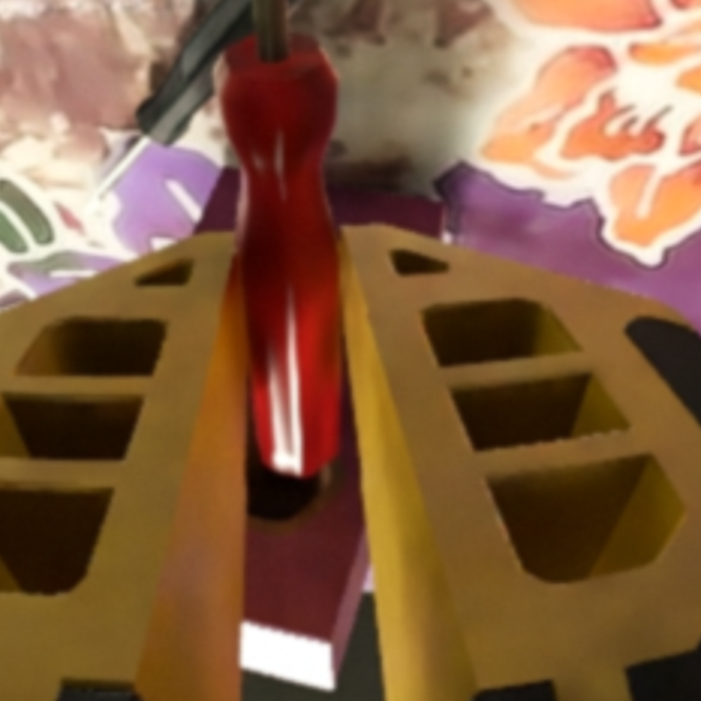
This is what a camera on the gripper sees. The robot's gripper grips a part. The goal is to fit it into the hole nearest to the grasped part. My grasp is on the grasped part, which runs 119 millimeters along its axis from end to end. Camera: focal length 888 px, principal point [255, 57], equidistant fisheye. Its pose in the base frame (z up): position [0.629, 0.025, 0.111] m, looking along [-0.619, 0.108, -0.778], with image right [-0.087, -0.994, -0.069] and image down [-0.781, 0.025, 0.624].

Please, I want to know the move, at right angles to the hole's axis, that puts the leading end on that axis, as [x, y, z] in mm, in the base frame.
[0.0, 4.3, -2.0]
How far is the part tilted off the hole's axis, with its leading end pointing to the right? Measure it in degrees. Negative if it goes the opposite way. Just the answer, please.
-2
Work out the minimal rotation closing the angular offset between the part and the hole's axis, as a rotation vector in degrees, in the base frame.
[0, -9, 0]
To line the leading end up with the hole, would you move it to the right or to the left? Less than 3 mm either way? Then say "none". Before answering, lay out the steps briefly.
Leading end at [299, 454], hole at [271, 467]
Gap along the axis ≈ 8.3 mm
Pushed straight in, it lands at [302, 480]
Its miss has a component of 29.0 px to the right
Scale that way ≈ 7.41 px/mm
Offset = 29.0 / 7.41 = 3.9 mm
Answer: left
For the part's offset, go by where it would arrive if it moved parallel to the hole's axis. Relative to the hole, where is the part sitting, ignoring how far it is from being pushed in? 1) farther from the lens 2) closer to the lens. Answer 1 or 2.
2
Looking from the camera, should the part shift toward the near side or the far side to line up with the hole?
Far side
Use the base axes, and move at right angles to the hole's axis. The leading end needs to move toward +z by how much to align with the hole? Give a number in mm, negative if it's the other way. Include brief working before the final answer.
Move to the right ≈ -3.9 mm, along [0.00, -0.98, -0.18]
Move away from the viewer ≈ 2.8 mm, along [0.00, 0.18, -0.98]
z: -3.9 × -0.18 + 2.8 × -0.98 = -2.0 mm
Answer: -2.0
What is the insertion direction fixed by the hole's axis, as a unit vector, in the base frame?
[-1.00, 0.00, 0.00]
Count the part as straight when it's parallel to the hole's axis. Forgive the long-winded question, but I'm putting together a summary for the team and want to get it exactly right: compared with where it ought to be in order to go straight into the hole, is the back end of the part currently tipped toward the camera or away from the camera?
Away
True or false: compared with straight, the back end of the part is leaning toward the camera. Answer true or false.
false
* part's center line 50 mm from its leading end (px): [278, 132]
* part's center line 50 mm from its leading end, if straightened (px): [269, 192]
